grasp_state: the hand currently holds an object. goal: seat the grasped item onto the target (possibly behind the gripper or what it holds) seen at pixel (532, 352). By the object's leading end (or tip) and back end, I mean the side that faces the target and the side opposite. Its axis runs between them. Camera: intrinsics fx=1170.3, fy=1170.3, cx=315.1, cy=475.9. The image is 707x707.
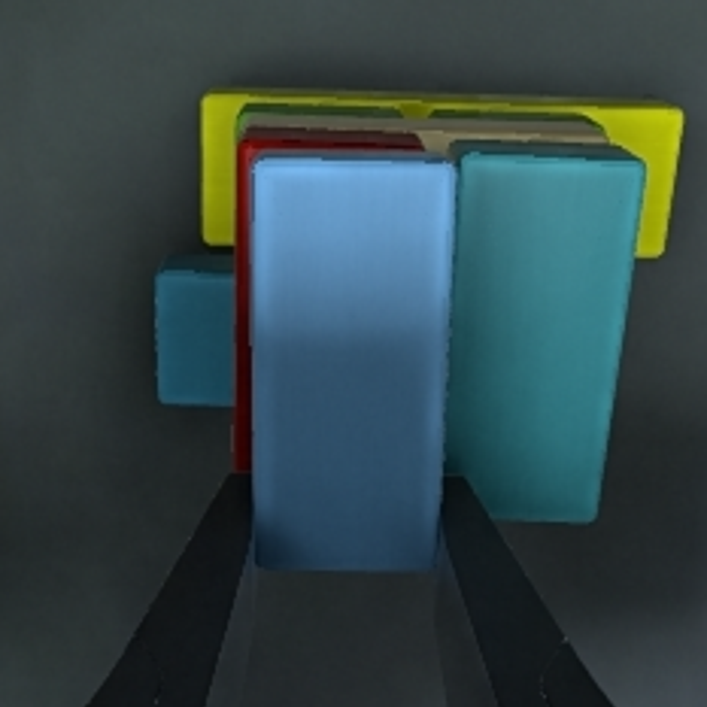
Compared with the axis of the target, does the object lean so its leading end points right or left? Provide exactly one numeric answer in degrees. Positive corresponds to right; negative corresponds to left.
-2

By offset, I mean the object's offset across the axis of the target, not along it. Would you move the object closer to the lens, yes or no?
No

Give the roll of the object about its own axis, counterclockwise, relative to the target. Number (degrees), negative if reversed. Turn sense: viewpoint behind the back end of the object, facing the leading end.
1
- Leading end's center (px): (347, 351)
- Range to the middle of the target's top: 17.4 cm
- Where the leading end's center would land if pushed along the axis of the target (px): (346, 344)
